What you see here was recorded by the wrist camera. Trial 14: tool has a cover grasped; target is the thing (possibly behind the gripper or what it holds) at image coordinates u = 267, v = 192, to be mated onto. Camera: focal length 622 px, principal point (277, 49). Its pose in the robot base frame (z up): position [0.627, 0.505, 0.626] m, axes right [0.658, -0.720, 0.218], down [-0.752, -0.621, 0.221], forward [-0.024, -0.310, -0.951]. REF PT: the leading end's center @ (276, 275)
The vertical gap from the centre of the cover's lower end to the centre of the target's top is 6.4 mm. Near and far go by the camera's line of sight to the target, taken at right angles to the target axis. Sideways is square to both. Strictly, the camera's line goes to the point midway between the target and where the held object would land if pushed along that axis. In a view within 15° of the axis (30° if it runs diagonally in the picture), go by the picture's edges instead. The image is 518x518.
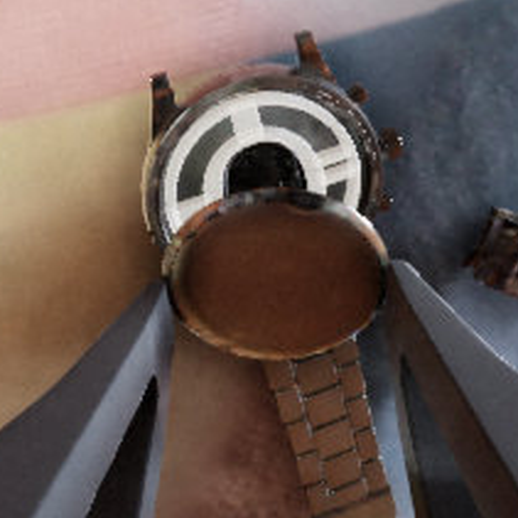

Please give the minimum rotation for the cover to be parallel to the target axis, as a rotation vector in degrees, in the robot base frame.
[0, 17, 0]
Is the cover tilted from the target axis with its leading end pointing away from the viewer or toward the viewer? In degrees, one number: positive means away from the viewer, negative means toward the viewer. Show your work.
Leading end at (276, 275)
10 mm back along its center line: (276, 322)
If it were straight, that would be at (289, 310)
The difference has a component of 7.0 px away from the viewer
At about 5.31 px/mm, that's 7.0 / 5.31 = 1.3 mm
Its tail end leans asin(1.3 / 10) = 7° that way, so its leading end points toward the viewer
Answer: -7
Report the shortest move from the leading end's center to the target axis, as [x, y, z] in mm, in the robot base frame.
[9.0, 8.6, 0.0]
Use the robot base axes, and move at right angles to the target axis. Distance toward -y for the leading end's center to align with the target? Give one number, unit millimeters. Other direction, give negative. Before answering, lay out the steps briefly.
Move to the right ≈ 4.0 mm, along [0.89, -0.46, 0.00]
Move away from the viewer ≈ -11.8 mm, along [-0.46, -0.89, 0.00]
y: 4.0 × -0.46 + -11.8 × -0.89 = 8.7 mm
Answer: -8.7
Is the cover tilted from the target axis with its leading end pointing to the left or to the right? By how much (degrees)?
right, 16°
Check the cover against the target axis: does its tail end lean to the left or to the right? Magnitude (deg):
left, 16°
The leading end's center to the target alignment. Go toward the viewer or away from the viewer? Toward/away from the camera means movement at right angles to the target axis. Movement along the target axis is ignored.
toward
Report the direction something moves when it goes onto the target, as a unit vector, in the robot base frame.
[0.00, 0.00, -1.00]
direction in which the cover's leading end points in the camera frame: [0.00, -0.43, 0.90]
